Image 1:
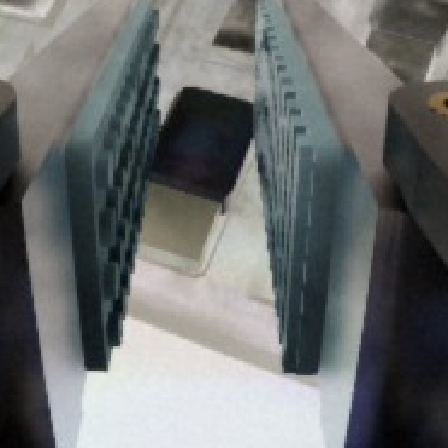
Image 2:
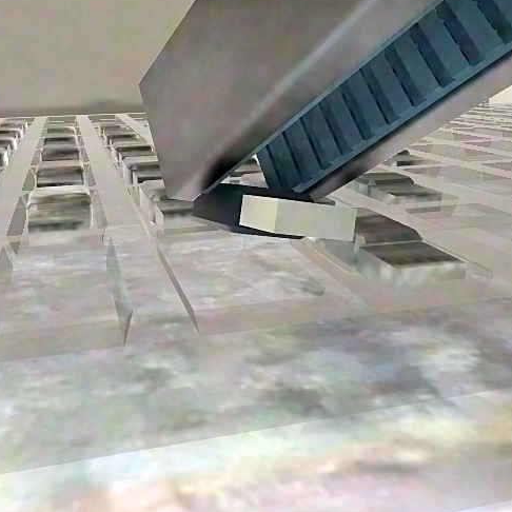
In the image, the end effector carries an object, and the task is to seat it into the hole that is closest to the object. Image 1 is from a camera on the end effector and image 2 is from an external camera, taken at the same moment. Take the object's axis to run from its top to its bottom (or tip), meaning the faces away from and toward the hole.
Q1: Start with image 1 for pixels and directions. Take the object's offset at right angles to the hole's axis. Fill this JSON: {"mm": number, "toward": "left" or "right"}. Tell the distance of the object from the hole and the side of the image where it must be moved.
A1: {"mm": 2, "toward": "left"}

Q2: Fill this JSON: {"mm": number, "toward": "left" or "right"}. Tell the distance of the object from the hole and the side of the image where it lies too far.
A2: {"mm": 2, "toward": "right"}

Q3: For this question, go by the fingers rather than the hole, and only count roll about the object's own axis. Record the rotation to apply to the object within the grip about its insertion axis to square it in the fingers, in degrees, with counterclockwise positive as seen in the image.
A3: +18°

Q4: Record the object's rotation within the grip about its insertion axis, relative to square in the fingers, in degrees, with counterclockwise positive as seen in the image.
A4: -18°

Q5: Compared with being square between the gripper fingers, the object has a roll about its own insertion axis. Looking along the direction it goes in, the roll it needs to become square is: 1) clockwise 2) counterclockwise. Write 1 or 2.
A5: 2

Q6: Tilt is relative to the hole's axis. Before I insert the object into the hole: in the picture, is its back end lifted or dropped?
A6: Lifted

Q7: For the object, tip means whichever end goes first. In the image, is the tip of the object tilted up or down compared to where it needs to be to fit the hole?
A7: down

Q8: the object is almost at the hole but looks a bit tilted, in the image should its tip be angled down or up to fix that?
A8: its tip should be angled up.

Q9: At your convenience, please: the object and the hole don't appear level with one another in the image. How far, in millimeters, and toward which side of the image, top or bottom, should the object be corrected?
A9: Toward the top, 5 mm

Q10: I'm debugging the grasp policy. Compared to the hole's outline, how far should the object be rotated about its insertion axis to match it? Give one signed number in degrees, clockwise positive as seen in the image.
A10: 6°

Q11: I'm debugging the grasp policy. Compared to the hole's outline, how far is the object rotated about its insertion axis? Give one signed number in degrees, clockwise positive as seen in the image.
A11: -6°

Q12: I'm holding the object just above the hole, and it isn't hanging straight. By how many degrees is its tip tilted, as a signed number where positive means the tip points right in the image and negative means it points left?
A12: -14°

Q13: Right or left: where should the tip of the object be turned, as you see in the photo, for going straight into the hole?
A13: right
